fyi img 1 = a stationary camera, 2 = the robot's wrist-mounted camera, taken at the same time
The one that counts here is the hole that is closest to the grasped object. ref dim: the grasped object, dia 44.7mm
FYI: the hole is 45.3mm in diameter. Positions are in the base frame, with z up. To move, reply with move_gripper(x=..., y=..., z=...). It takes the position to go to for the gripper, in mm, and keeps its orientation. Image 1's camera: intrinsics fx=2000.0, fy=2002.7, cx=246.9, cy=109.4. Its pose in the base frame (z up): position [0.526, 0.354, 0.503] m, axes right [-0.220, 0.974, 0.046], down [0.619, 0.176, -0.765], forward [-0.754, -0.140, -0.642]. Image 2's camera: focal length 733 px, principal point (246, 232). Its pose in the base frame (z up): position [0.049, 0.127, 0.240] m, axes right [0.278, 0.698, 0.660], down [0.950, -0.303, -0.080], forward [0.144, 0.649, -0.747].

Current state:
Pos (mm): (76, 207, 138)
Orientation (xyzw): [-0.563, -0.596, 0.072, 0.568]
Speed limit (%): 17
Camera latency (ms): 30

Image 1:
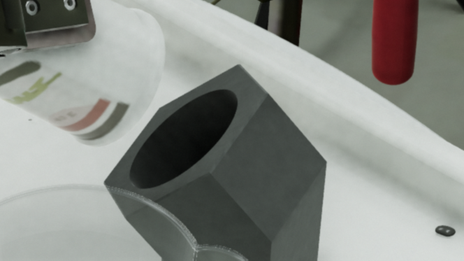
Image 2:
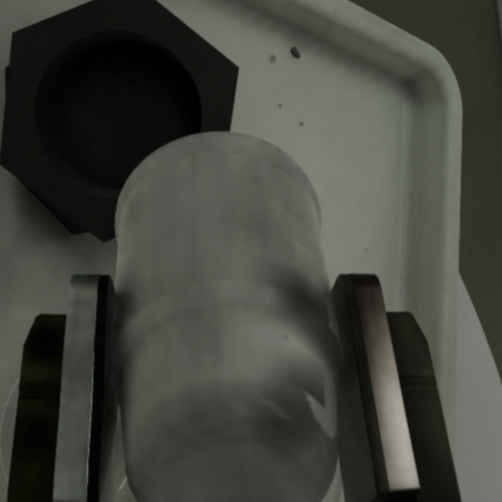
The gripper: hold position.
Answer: move_gripper(x=76, y=207, z=138)
